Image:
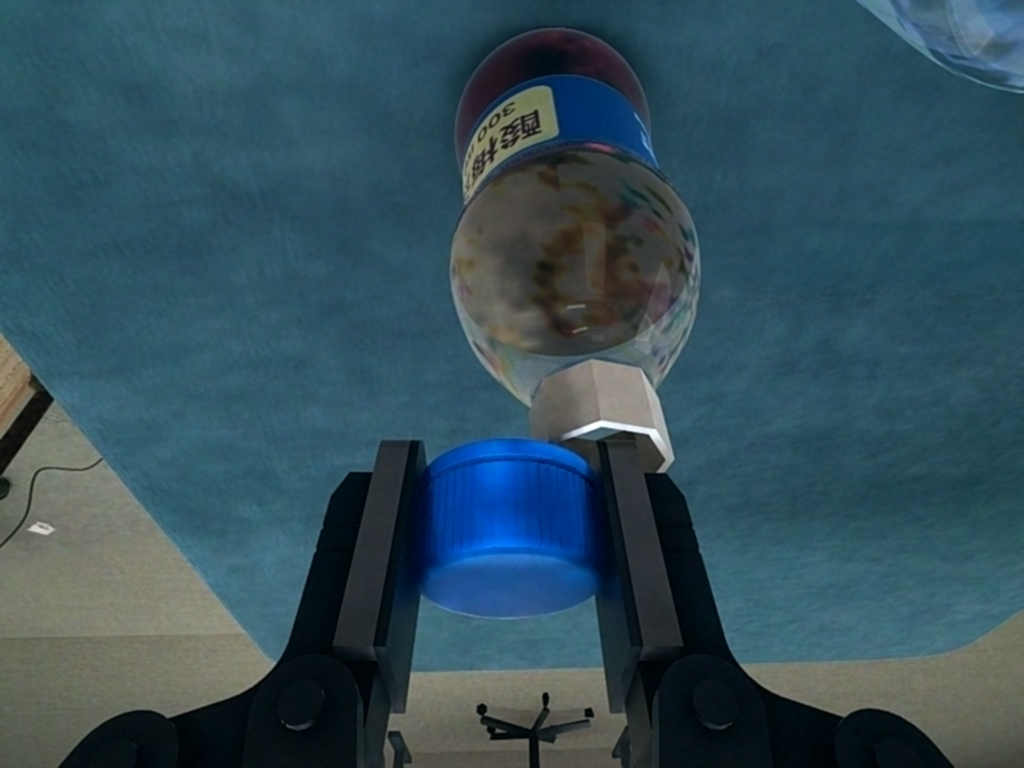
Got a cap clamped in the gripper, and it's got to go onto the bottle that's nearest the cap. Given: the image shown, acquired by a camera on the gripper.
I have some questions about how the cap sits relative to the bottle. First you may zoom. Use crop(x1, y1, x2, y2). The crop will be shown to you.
crop(240, 240, 720, 720)
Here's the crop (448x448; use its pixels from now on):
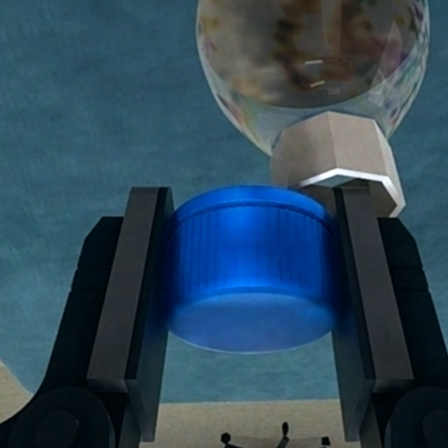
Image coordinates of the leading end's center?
(250, 230)
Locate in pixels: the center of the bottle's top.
(338, 210)
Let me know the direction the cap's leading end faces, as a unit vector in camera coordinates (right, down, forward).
[-0.01, -0.77, 0.64]
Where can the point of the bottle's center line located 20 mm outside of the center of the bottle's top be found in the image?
(353, 308)
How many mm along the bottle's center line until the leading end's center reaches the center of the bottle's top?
4.2 mm
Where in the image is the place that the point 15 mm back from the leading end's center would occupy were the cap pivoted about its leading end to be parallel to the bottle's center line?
(252, 306)
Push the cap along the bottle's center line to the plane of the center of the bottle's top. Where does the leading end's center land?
(249, 212)
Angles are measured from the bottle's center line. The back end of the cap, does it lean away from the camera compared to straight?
Yes
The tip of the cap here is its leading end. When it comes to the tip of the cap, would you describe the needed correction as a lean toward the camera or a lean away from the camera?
Away
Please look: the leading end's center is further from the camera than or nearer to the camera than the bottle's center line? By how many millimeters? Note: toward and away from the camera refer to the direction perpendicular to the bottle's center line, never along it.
Nearer, 1.8 mm
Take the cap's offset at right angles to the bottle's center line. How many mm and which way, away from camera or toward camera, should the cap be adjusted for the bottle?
1.8 mm away from the camera.
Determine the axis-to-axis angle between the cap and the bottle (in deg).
4.3°
